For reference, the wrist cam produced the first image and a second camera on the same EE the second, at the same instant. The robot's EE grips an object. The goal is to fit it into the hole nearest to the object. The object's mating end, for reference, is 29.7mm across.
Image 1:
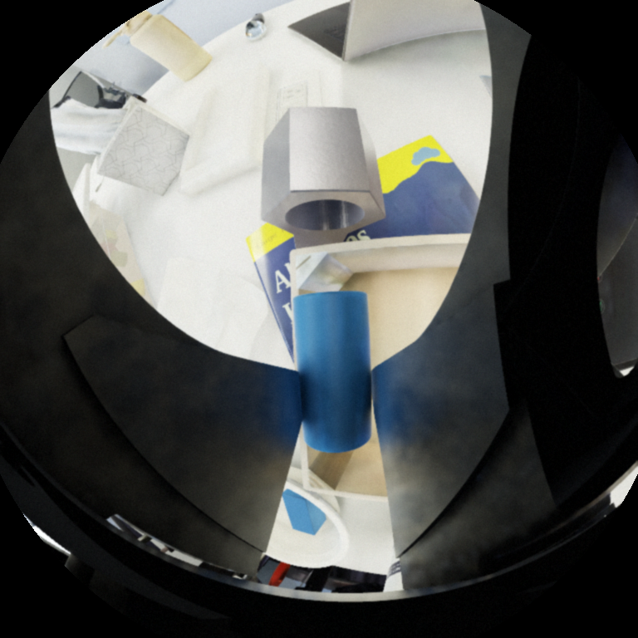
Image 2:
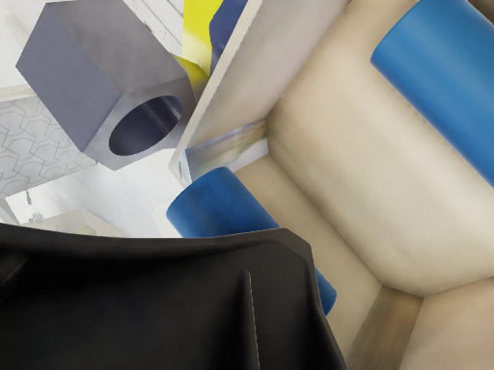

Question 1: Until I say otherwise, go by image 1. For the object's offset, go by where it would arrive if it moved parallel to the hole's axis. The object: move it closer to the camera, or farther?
Farther
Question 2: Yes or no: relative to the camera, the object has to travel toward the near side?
No
